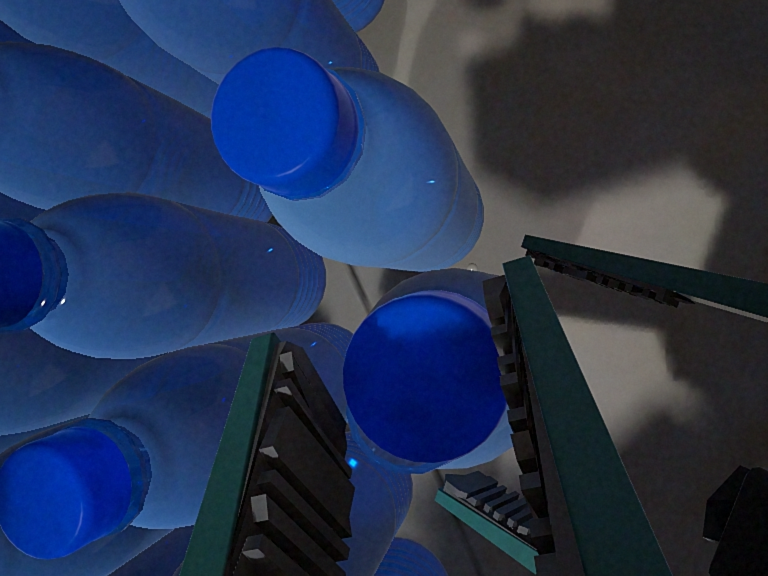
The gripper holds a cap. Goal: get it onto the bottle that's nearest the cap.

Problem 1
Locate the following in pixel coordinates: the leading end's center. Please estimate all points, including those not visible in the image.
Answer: (434, 368)
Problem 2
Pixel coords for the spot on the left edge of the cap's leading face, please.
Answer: (359, 365)
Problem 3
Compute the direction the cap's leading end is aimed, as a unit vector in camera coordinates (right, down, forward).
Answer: [0.25, -0.01, 0.97]
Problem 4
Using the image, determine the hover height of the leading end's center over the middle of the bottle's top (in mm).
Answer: 1.9 mm
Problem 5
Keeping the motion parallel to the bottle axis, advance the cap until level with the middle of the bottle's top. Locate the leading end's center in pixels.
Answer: (436, 366)
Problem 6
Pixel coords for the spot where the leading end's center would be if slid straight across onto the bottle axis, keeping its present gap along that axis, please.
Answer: (403, 413)
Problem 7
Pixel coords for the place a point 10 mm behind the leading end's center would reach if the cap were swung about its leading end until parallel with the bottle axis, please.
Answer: (425, 376)
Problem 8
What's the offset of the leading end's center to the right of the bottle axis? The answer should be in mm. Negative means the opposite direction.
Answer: 5.9
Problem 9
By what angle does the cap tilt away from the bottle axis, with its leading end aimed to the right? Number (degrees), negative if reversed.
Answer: 0
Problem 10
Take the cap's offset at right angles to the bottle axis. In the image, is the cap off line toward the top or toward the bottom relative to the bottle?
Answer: Toward the top
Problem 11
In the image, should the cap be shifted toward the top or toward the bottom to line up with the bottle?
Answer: Toward the bottom
